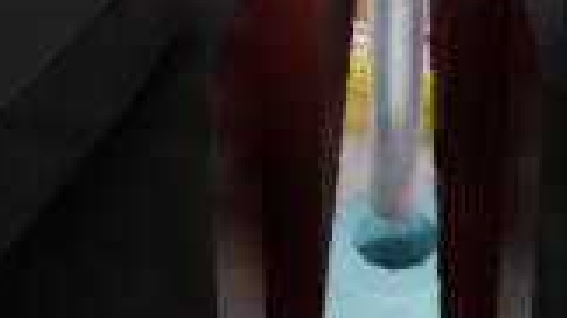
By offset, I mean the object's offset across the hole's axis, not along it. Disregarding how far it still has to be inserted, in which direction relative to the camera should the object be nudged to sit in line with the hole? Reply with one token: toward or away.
toward
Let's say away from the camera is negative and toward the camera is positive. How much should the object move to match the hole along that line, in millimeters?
+5.2 mm
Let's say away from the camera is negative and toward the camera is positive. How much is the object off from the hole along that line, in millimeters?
-5.2 mm
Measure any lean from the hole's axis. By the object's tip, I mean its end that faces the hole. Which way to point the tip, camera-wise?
Toward the camera.
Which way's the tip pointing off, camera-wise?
Away from the camera.
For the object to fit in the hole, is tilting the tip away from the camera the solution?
No
